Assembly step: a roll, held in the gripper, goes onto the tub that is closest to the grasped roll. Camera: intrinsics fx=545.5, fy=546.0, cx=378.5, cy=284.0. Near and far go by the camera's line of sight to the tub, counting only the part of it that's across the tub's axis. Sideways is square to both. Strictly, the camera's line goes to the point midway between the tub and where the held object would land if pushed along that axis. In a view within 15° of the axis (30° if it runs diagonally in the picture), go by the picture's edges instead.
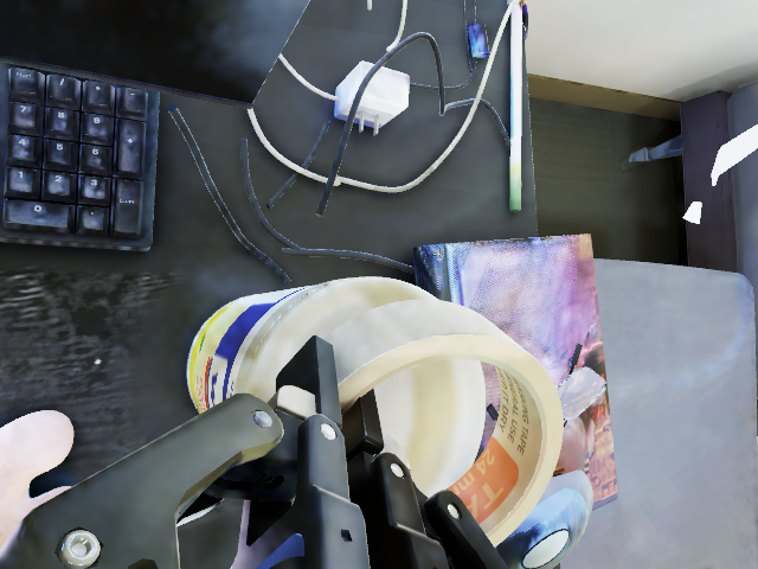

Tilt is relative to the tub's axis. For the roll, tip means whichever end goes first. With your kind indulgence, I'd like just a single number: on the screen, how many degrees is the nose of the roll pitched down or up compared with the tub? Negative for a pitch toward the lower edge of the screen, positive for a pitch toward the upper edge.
+23.0°
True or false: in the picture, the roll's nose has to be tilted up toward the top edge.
False
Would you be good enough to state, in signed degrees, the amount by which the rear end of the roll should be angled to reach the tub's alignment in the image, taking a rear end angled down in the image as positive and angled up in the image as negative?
-23.0°
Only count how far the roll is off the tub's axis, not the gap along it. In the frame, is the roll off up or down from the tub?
down
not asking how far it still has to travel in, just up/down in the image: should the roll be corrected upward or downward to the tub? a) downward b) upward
b
